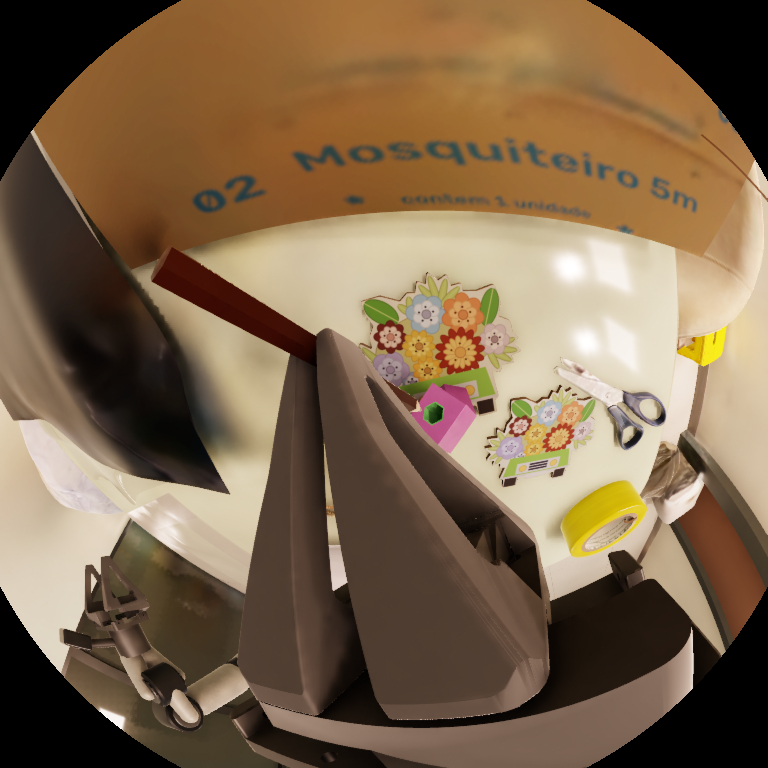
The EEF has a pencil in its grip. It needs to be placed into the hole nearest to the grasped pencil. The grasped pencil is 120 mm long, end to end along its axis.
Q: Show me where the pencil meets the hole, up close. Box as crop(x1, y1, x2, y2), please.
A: crop(370, 370, 470, 470)
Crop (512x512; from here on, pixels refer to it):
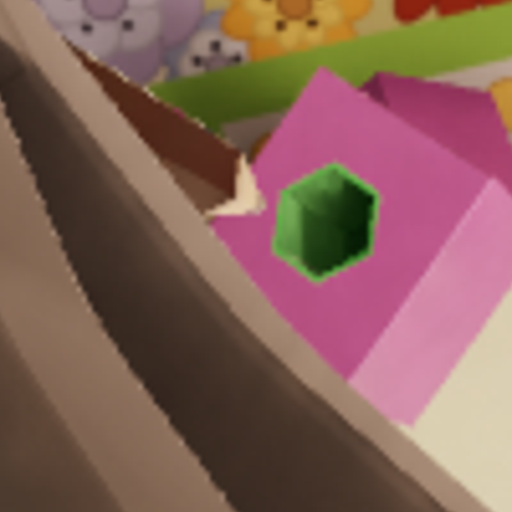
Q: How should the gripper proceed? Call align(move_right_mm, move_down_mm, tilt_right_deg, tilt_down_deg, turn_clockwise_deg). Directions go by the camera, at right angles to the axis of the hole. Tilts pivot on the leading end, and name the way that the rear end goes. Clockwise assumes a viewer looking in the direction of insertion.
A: align(-2.2, -4.3, -1, -1, 0)
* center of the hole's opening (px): (325, 222)
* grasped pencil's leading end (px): (262, 207)
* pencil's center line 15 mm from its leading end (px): (199, 171)
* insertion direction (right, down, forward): [0.47, 0.30, 0.83]
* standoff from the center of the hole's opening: 25.2 mm
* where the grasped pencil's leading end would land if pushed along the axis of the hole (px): (347, 259)
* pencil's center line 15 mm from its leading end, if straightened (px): (197, 167)
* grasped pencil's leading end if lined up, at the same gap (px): (238, 165)
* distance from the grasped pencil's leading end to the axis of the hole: 4.8 mm
